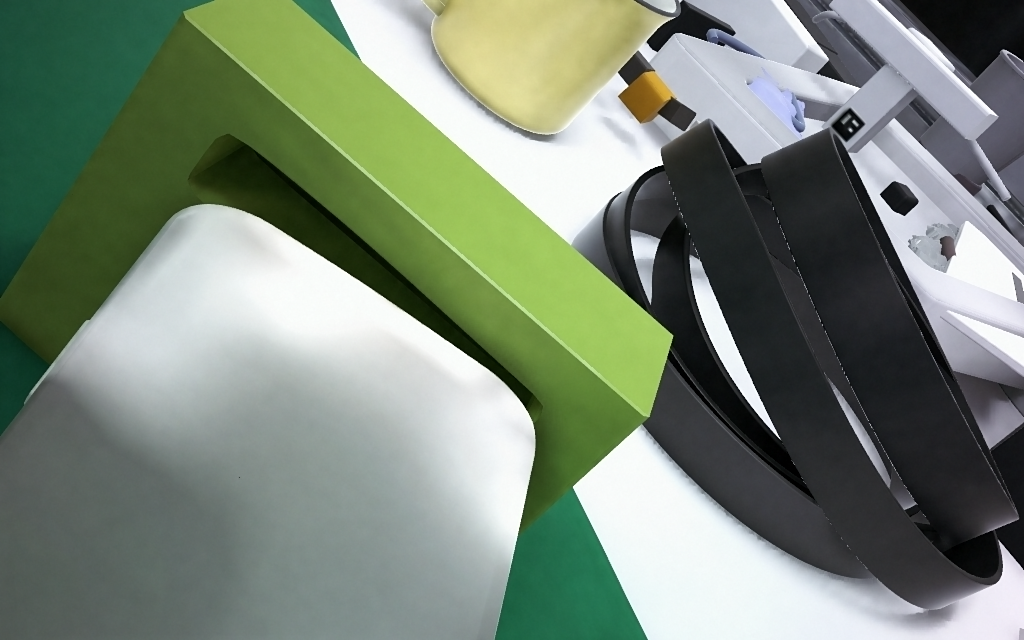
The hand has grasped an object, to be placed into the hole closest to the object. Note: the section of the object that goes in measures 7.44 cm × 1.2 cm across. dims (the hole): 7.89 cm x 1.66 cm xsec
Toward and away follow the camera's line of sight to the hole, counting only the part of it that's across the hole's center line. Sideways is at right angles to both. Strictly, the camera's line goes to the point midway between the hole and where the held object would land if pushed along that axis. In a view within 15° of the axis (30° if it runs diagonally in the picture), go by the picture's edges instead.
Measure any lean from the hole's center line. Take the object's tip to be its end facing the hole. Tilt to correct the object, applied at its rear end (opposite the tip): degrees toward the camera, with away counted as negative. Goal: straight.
5.2°
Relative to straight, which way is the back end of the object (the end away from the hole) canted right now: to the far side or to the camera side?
Far side
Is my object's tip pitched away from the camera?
No.
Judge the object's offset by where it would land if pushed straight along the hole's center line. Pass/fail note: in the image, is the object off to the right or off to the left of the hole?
Off to the right
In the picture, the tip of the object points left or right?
left
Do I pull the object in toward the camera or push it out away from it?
Push it out away from the camera, 3 mm.
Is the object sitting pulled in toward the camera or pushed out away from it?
Pulled in toward the camera, 3 mm.
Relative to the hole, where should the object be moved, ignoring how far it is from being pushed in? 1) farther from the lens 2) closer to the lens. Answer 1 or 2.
1
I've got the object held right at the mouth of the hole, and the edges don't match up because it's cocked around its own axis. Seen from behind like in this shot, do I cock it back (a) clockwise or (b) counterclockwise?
a
